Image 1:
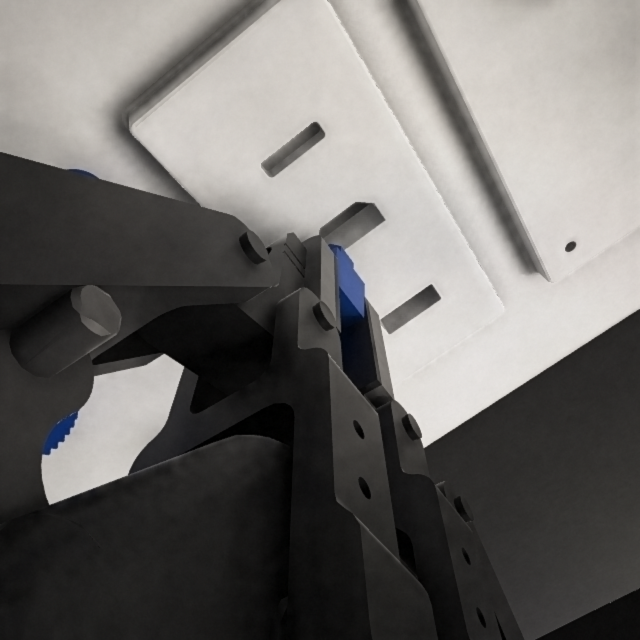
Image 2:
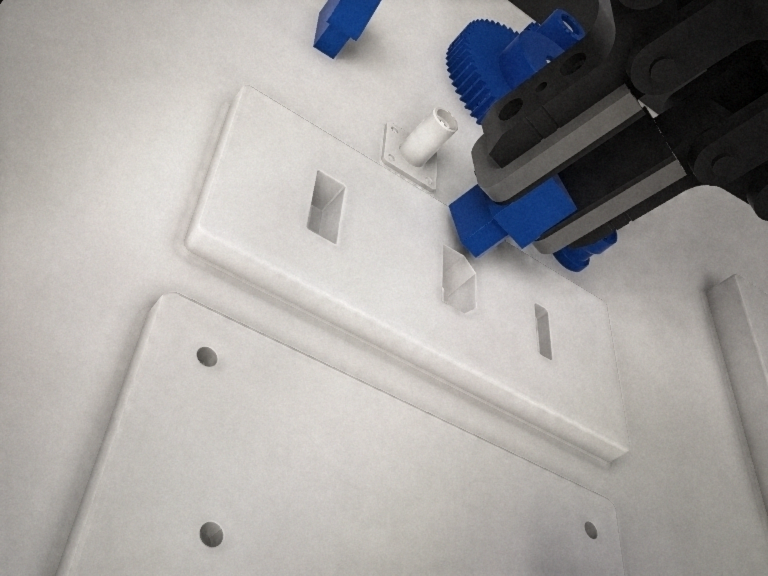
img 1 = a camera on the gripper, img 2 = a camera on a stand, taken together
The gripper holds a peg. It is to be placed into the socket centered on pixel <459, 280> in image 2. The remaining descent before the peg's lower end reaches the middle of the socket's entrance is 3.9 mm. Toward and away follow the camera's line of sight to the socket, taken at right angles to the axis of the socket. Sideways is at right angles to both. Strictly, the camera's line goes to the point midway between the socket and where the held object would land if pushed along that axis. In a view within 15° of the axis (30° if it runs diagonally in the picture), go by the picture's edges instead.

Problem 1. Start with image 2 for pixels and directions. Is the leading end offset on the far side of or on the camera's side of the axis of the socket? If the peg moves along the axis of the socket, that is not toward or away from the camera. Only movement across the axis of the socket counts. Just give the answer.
far side
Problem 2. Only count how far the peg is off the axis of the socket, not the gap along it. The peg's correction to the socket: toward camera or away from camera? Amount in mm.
Toward camera, 9 mm.
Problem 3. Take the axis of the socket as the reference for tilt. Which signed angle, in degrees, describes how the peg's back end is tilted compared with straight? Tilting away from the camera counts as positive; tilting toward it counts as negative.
+20°
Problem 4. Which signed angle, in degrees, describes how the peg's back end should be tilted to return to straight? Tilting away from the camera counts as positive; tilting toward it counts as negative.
-20°
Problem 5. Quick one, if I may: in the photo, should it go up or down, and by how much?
Down, 8 mm
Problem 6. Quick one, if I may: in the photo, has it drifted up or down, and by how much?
Up, 8 mm
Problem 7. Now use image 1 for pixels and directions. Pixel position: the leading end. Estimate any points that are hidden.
[319, 267]
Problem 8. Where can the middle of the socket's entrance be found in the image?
[347, 228]
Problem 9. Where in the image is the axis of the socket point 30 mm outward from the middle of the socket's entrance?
[388, 291]
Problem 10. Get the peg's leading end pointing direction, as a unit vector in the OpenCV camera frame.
[0.08, -0.55, 0.83]
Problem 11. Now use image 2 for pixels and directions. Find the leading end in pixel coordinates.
[464, 233]
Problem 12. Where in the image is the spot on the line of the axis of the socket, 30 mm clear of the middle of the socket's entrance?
[549, 205]
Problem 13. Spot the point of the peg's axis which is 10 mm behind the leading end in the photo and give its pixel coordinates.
[497, 209]
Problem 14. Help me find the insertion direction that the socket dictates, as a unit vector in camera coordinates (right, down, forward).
[-0.58, 0.53, 0.62]
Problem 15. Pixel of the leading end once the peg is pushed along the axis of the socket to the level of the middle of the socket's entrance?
[454, 242]
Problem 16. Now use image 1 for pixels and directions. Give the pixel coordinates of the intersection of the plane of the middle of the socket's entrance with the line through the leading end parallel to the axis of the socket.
[315, 259]
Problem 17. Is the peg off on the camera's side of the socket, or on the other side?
the other side
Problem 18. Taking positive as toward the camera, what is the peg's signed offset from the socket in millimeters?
-3 mm
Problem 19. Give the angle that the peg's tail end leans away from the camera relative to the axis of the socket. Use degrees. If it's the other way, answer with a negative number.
-13
